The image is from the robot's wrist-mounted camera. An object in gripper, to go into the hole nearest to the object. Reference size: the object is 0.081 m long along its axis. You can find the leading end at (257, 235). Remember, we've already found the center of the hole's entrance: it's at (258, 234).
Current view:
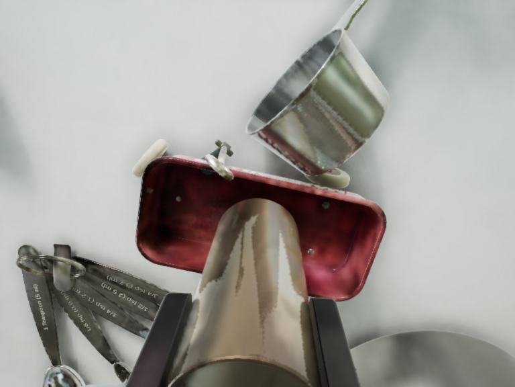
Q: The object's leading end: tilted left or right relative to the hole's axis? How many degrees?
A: 0°
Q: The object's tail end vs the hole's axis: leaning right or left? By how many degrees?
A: 0°
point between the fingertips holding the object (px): (249, 324)
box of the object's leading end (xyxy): [217, 197, 298, 271]
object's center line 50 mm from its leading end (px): (250, 318)
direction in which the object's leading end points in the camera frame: [0.04, -0.34, 0.94]
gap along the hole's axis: 1 mm
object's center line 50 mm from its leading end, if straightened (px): (250, 320)
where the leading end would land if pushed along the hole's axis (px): (257, 234)
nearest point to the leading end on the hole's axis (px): (257, 236)
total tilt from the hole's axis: 1°
